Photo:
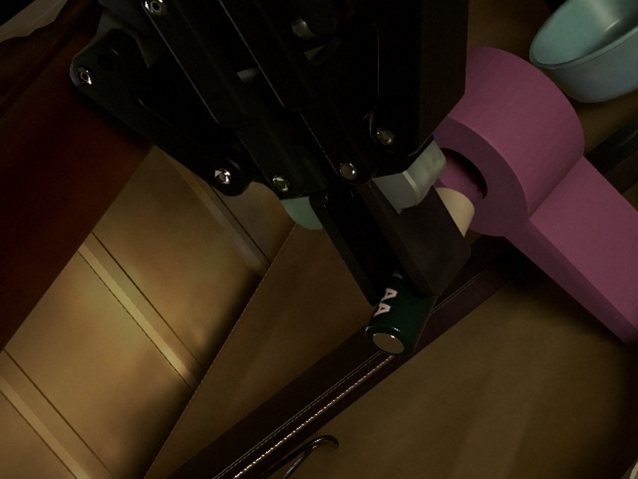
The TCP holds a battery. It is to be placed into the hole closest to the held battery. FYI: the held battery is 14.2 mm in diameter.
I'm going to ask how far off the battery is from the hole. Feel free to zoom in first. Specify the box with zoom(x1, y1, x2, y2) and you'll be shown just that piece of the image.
zoom(240, 50, 570, 380)
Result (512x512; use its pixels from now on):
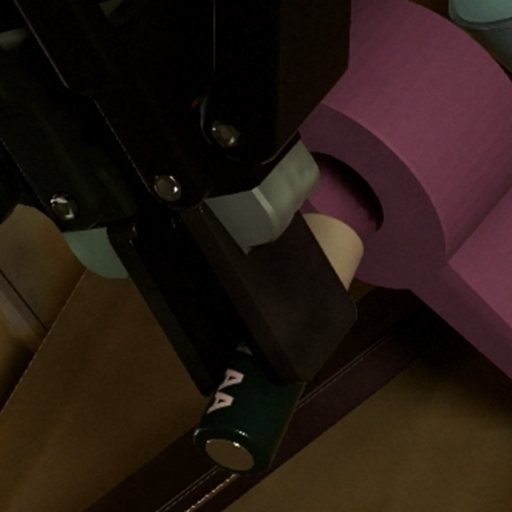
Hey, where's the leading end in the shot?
(330, 231)
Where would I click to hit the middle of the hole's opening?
(339, 193)
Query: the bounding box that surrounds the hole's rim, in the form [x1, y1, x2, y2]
[295, 151, 383, 234]
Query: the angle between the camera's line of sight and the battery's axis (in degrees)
56°
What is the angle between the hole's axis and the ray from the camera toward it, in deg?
59°
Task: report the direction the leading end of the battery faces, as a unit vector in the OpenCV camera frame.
[0.38, -0.77, 0.52]
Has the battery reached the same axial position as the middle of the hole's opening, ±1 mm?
no
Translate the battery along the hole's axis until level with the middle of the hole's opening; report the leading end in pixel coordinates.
(359, 198)
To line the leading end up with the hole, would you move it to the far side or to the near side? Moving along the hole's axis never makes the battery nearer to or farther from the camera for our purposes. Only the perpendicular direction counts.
far side
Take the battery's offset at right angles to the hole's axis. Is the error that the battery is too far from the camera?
No
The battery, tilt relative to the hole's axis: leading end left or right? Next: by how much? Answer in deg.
left, 14°
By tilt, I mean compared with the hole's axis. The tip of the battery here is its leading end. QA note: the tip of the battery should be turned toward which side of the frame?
Right
